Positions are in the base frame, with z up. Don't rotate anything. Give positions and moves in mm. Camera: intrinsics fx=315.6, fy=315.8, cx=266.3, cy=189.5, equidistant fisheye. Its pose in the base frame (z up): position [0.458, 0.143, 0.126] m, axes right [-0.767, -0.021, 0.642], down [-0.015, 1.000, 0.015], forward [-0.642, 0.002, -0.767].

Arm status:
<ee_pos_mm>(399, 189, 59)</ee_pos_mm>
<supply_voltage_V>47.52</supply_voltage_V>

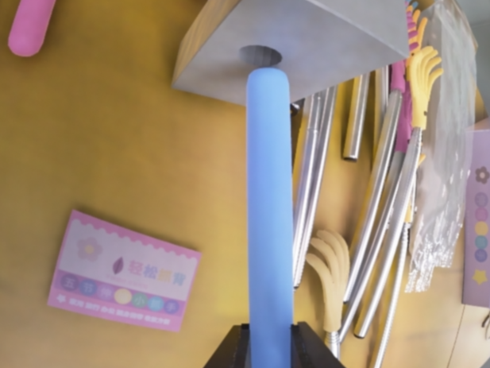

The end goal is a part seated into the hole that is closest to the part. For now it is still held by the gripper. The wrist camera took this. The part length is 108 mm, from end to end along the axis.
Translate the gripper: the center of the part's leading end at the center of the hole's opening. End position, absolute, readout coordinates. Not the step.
(403, 185, 61)
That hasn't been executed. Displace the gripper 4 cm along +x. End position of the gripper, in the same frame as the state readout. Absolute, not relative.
(439, 189, 59)
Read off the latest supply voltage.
47.52 V
